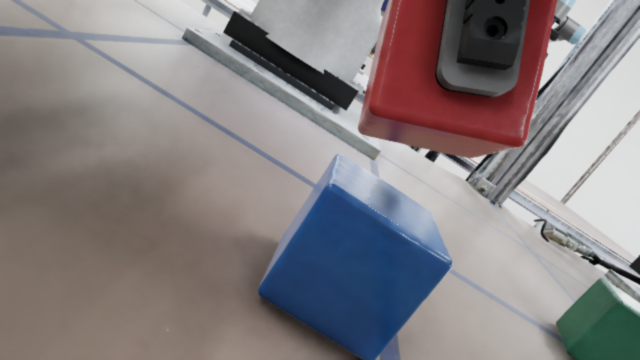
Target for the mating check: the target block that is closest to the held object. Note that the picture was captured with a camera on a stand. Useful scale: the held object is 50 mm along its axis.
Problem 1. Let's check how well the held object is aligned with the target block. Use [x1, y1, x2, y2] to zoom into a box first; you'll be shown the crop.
[290, 0, 580, 290]
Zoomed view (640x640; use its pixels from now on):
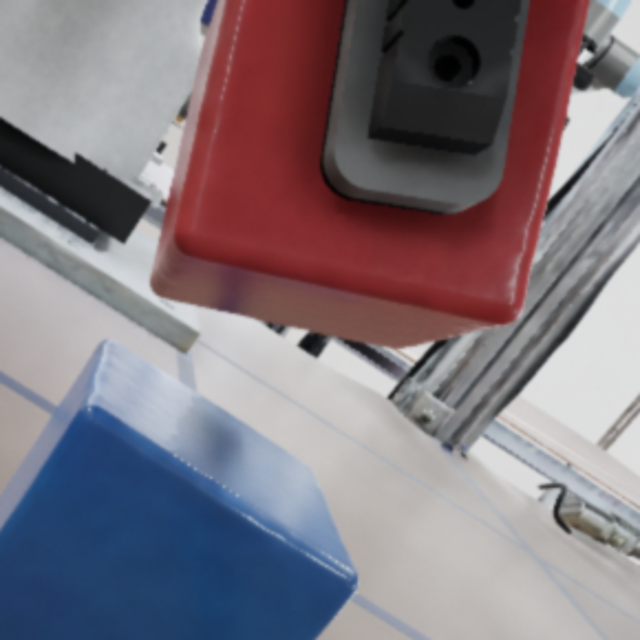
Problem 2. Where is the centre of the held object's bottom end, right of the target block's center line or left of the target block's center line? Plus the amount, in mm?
Left, 1.0 mm
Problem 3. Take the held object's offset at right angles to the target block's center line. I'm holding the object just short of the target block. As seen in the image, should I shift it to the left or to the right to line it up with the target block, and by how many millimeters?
To the right, 1.0 mm
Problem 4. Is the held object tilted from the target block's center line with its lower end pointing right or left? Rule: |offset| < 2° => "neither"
Right
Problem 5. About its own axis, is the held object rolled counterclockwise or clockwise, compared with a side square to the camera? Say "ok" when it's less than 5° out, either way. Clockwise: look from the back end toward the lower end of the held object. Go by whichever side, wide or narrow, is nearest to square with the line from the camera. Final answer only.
Counterclockwise
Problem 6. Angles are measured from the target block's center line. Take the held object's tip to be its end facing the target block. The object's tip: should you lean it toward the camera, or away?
away
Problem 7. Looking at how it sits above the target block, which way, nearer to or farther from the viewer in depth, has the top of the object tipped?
Away from the viewer
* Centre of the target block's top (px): [219, 438]
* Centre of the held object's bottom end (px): [304, 310]
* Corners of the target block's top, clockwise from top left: [107, 331], [316, 464], [367, 579], [87, 403]
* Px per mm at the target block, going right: 5.9
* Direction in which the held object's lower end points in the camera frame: [-0.22, 0.98, -0.02]
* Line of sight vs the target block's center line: 76°
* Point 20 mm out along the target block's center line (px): [288, 343]
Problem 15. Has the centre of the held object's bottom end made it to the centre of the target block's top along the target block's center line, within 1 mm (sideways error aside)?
No
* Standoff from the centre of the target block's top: 26.0 mm
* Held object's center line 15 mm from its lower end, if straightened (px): [362, 231]
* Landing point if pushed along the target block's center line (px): [213, 437]
